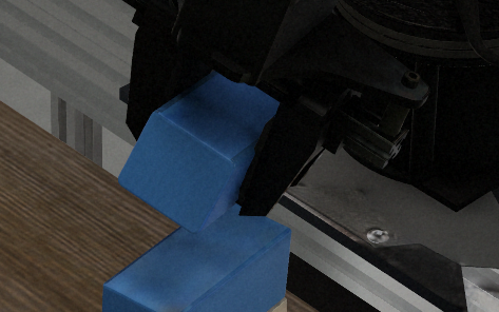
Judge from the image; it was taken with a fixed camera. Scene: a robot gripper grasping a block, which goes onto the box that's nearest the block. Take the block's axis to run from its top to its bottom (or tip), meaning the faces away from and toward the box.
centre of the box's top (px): [199, 254]
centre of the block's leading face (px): [200, 176]
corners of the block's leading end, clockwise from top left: [114, 183], [205, 119], [280, 170], [195, 238]
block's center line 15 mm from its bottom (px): [218, 138]
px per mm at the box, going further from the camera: 2.0
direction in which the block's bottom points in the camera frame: [-0.38, 0.78, 0.50]
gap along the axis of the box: 31 mm
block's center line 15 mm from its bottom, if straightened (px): [201, 137]
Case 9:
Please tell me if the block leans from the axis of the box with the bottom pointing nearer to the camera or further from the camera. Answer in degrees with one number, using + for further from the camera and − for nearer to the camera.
-4
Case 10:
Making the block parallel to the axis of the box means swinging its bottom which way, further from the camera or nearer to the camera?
further
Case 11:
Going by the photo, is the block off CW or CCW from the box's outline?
It's off 9° CCW.
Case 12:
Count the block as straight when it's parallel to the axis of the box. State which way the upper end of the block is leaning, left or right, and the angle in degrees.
Right, 21 degrees
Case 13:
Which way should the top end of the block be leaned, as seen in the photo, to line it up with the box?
Left
